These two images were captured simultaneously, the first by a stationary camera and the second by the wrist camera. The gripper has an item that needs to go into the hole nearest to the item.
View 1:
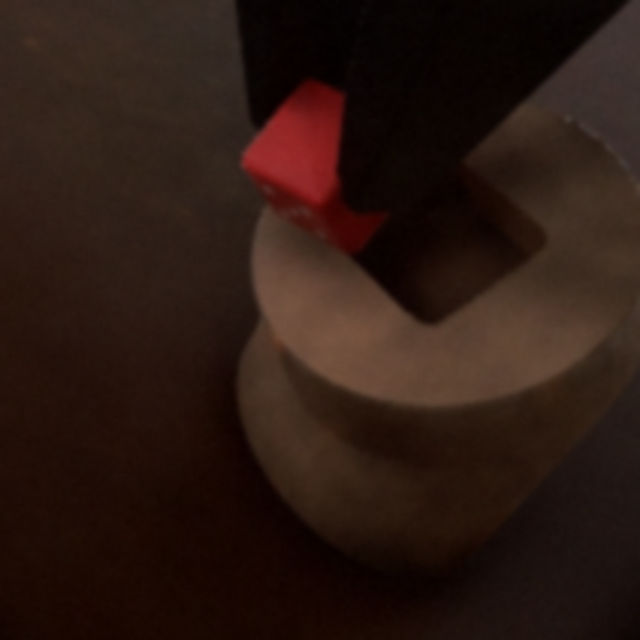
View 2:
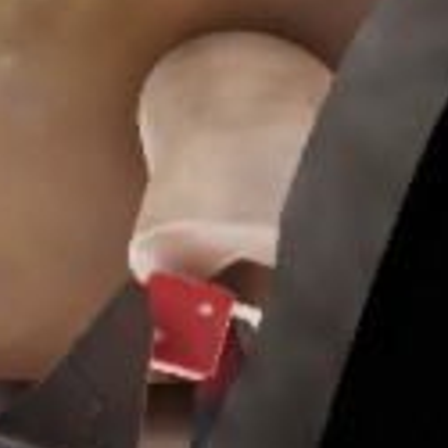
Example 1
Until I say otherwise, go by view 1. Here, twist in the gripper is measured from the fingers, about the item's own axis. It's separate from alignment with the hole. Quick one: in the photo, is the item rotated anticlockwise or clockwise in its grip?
It's rotated anticlockwise in its grip.
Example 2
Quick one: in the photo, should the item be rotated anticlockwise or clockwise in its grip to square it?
It should be rotated clockwise in its grip.
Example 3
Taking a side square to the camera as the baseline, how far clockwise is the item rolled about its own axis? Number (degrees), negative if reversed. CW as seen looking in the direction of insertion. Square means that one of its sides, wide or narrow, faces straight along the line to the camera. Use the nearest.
-25
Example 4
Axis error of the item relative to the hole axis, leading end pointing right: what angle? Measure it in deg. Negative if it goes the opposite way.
9
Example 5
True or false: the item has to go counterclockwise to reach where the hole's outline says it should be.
False.
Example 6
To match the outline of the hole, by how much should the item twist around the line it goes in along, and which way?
Clockwise, 12°.
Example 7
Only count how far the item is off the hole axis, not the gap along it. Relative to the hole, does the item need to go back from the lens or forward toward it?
Forward toward the lens, 8.4 mm.
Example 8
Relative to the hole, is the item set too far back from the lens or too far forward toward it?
Too far back from the lens, 8.4 mm.
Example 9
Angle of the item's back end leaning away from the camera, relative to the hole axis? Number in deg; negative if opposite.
-6
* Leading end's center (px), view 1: (347, 195)
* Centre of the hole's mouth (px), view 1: (439, 238)
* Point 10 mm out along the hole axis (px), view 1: (430, 186)
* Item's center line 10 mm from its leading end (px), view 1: (322, 154)
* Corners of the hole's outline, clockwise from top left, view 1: (329, 237), (449, 152), (558, 238), (427, 332)
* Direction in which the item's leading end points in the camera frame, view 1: [0.47, 0.44, 0.77]
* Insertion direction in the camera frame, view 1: [0.33, 0.57, 0.75]
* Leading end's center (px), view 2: (189, 285)
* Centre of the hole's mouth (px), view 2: (269, 291)
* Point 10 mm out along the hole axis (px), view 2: (257, 349)
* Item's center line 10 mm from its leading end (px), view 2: (172, 344)
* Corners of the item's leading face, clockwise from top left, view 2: (150, 265), (238, 291), (224, 302), (145, 278)
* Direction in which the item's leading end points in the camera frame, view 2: [0.27, -0.88, 0.40]
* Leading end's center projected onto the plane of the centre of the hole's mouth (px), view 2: (191, 275)
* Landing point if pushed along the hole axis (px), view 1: (349, 203)
